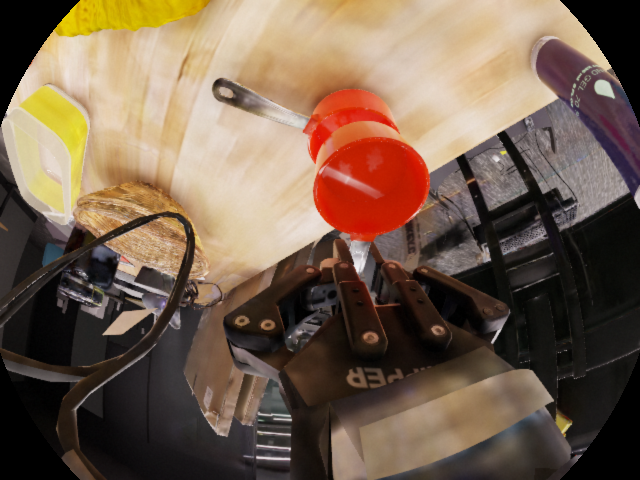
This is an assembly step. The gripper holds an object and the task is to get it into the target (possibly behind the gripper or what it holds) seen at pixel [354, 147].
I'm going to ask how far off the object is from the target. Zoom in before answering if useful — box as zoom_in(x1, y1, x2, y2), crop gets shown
zoom_in(260, 40, 470, 250)
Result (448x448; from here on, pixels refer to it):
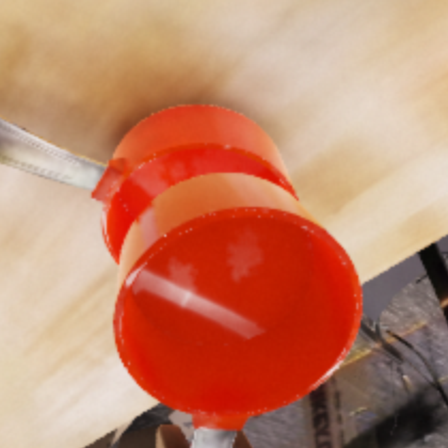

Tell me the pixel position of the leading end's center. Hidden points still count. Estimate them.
(221, 266)

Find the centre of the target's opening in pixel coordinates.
(202, 230)

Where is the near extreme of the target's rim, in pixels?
(191, 148)

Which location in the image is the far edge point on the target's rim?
(209, 294)

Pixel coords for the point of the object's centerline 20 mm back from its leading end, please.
(234, 301)

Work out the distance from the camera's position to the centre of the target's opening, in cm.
18.4 cm

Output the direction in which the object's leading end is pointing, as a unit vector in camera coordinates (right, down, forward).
[-0.02, -0.71, 0.70]

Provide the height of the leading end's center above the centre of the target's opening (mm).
35

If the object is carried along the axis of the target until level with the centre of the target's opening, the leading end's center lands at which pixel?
(213, 199)

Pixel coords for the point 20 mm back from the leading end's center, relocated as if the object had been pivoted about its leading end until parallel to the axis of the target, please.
(227, 317)

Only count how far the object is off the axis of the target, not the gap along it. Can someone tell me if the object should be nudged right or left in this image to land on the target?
It should be nudged left.

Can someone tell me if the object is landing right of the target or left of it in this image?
It's landing right of it.

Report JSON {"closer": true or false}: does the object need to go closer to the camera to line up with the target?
{"closer": false}

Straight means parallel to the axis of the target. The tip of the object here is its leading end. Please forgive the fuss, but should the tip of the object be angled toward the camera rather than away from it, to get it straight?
Yes

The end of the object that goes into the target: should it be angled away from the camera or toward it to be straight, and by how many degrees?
Toward the camera, 15°

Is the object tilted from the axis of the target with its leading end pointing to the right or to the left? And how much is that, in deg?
6 degrees left
